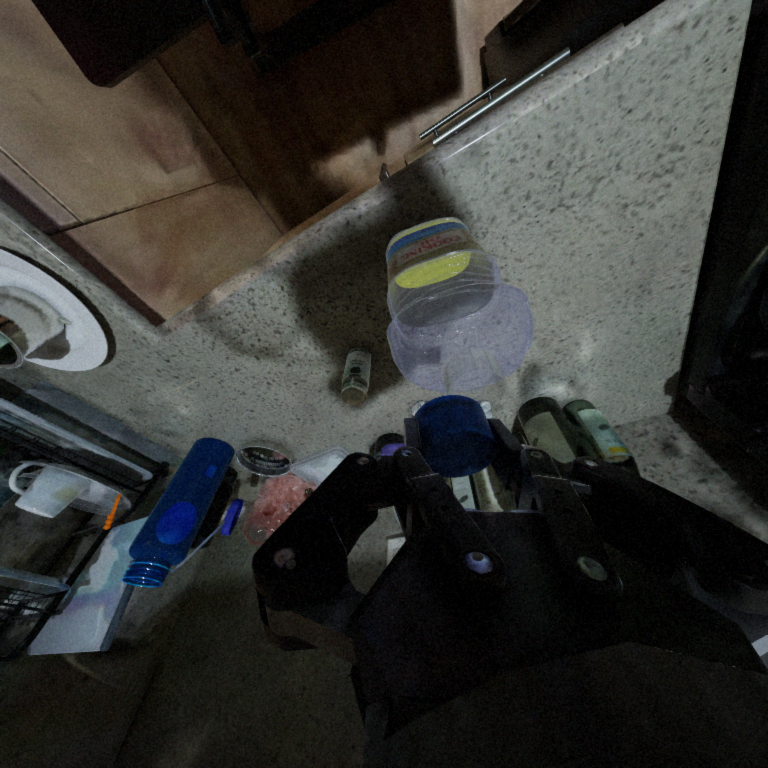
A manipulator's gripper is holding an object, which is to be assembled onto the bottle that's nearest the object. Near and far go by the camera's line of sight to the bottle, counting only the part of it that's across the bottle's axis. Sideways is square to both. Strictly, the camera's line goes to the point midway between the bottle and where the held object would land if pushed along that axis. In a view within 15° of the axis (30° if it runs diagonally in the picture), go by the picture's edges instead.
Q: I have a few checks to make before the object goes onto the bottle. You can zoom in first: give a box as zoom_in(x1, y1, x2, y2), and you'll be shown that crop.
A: zoom_in(350, 360, 570, 580)
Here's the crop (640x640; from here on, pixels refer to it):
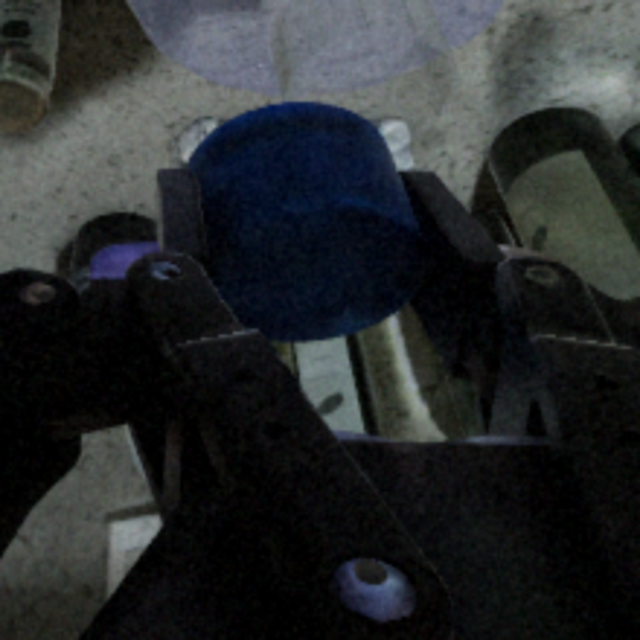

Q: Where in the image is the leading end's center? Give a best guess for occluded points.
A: [284, 172]

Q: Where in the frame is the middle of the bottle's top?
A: [370, 94]

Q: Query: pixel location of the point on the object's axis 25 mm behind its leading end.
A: [309, 276]

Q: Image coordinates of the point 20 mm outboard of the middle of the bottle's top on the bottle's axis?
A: [394, 165]

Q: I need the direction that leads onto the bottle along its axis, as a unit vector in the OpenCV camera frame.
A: [0.02, -0.67, 0.74]

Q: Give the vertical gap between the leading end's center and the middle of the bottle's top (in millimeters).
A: 15 mm

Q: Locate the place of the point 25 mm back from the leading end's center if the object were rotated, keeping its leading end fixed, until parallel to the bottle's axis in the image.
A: [305, 277]

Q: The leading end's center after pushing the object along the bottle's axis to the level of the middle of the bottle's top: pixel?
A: [274, 119]

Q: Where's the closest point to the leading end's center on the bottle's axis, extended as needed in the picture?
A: [387, 146]

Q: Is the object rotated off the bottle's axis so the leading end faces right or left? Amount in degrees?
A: left, 1.5°

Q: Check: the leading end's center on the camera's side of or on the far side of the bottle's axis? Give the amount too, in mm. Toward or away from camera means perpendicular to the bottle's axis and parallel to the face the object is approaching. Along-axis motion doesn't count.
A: far side, 1 mm

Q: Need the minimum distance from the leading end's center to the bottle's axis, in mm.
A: 21 mm

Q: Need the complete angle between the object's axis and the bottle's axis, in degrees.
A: 1.5°
